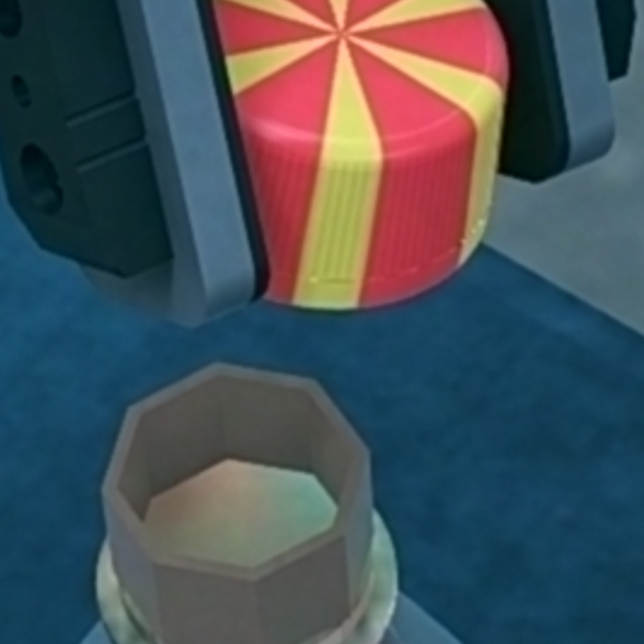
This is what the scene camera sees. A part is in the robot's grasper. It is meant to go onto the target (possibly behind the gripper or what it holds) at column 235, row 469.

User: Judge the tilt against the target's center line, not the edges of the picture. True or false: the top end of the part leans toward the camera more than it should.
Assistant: False
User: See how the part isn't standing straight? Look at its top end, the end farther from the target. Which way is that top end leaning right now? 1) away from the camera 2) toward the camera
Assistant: 1
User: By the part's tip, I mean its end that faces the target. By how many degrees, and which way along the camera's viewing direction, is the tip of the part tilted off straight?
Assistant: 5° toward the camera
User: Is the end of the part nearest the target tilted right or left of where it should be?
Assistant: left
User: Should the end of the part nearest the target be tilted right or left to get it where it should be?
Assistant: right
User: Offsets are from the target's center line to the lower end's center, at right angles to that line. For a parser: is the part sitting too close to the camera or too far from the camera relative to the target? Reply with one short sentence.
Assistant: It is too close to the camera.
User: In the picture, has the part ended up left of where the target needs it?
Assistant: No
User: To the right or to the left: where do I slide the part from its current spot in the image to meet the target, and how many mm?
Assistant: To the left, 9.5 mm
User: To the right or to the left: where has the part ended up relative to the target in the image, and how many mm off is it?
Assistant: To the right, 9.5 mm
